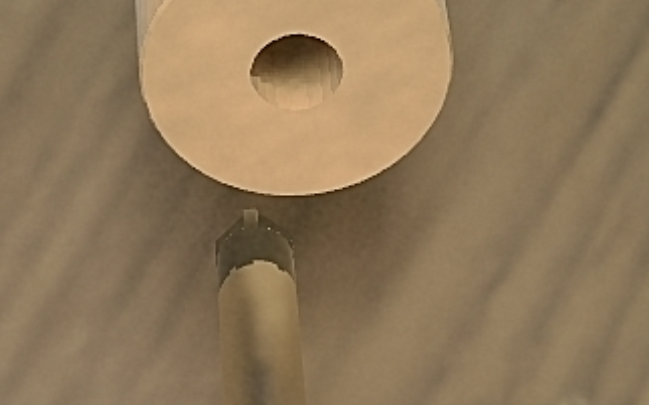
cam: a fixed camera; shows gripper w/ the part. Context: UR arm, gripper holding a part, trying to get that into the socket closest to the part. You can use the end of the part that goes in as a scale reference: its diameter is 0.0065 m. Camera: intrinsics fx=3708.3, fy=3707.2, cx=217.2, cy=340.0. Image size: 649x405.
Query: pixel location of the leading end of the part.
(252, 220)
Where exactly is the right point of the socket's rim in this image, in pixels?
(342, 67)
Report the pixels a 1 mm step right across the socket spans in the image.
11.4
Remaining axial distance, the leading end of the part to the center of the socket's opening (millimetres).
10.0 mm
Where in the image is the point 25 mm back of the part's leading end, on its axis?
(262, 365)
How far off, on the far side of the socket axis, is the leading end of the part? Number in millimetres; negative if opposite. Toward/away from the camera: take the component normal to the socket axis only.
8.3
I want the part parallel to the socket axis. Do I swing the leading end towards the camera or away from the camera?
Towards
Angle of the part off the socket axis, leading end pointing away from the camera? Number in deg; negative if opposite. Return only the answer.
9
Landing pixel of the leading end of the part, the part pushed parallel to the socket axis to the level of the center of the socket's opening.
(246, 153)
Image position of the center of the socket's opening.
(296, 72)
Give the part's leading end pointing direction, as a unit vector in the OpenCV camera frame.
[-0.02, -0.50, 0.87]
